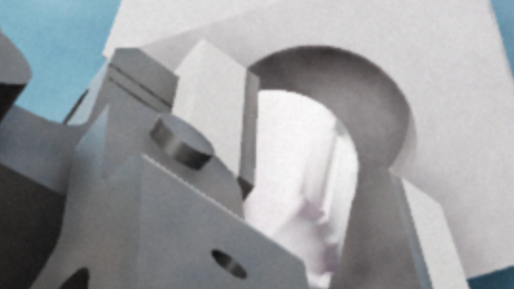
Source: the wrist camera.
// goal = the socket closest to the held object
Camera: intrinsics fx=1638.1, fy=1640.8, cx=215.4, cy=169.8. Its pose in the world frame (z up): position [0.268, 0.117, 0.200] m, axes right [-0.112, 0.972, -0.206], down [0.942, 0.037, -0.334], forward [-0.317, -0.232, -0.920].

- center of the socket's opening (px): x=313, y=145
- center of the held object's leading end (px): x=275, y=164
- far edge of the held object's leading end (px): x=279, y=234
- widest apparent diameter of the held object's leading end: 164 px
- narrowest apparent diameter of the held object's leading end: 143 px
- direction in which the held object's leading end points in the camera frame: [0.13, -0.48, 0.87]
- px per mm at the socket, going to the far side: 8.9
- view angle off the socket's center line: 19 degrees

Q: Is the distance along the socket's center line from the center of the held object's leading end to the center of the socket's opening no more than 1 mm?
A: no
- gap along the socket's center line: 5.2 mm
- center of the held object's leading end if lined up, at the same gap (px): x=314, y=161
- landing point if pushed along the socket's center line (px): x=275, y=148

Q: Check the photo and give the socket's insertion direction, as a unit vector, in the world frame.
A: [-0.62, -0.20, -0.76]

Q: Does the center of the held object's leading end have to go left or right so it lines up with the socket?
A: right

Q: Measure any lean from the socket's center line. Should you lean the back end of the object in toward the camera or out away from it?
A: toward

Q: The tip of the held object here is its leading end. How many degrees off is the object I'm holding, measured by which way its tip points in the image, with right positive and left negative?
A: 6°

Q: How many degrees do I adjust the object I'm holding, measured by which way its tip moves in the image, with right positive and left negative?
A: -6°

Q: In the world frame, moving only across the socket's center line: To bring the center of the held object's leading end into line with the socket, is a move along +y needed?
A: yes

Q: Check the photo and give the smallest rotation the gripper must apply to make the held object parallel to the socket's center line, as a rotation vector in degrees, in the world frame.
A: [-4, -9, 5]
